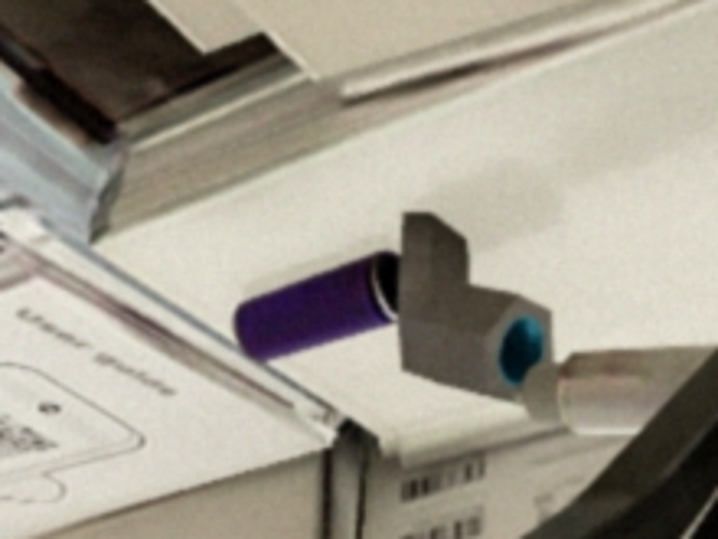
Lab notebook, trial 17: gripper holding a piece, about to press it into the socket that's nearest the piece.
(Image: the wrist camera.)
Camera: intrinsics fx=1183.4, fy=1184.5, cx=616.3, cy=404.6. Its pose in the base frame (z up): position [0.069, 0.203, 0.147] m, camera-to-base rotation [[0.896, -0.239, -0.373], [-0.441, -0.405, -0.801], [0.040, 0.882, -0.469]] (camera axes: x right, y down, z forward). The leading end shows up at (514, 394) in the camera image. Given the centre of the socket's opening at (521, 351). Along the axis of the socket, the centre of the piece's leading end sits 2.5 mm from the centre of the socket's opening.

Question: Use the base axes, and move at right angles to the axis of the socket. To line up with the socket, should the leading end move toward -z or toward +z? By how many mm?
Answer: 6.4 mm -z
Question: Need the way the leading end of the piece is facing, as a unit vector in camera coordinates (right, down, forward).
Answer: [-0.82, 0.02, 0.57]
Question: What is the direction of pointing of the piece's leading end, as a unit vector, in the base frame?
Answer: [-0.95, -0.11, -0.29]
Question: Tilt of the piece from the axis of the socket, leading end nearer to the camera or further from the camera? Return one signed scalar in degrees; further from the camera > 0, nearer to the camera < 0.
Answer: 3
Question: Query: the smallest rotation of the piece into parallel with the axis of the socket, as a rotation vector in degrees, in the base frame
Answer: [3, -11, -5]
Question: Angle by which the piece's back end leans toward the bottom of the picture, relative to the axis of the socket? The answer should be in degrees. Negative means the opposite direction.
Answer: -12
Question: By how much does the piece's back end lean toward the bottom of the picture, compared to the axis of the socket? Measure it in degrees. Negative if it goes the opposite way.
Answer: -12
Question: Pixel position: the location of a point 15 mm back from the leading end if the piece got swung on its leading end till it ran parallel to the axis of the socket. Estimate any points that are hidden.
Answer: (591, 414)
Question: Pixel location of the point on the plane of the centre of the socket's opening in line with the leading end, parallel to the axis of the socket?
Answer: (502, 391)
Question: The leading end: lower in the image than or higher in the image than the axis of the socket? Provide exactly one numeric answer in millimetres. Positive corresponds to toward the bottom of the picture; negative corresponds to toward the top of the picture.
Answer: 6.9
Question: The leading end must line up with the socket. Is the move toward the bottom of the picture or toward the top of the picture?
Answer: up
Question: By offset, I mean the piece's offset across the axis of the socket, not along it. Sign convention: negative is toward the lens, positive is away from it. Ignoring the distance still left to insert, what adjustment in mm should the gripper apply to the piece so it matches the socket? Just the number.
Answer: 2.3
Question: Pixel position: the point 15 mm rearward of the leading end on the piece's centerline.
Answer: (592, 391)
